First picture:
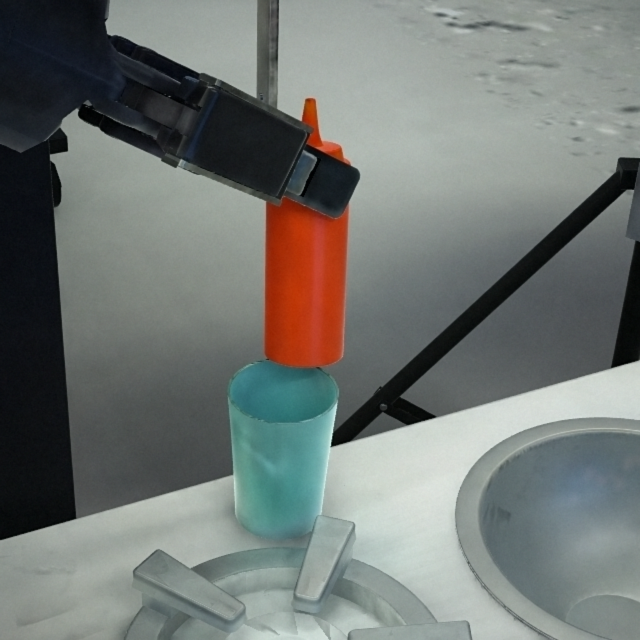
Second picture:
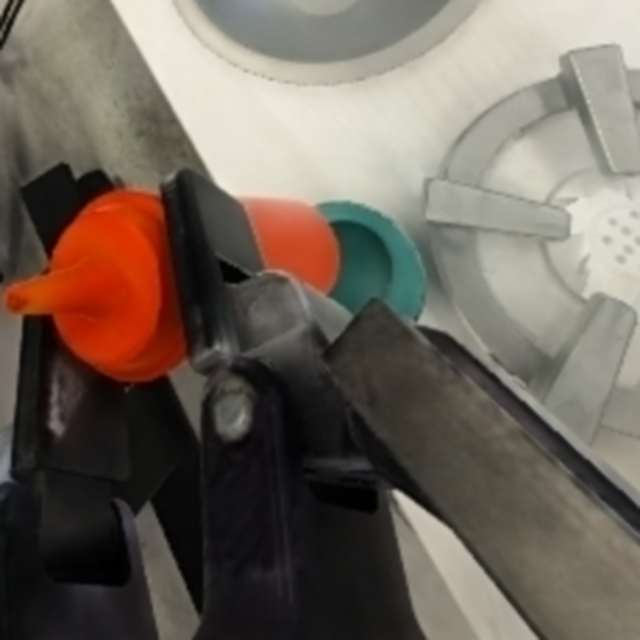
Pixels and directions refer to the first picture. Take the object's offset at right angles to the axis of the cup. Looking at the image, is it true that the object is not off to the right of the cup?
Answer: No
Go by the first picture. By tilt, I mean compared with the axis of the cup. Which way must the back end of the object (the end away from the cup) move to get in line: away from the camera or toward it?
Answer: Toward it
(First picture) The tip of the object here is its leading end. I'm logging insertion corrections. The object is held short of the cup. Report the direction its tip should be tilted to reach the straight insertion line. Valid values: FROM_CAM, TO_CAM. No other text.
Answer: FROM_CAM
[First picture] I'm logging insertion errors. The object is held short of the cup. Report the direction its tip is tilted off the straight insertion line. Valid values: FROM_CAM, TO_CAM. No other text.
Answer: TO_CAM
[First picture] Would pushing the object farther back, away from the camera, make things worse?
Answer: Yes
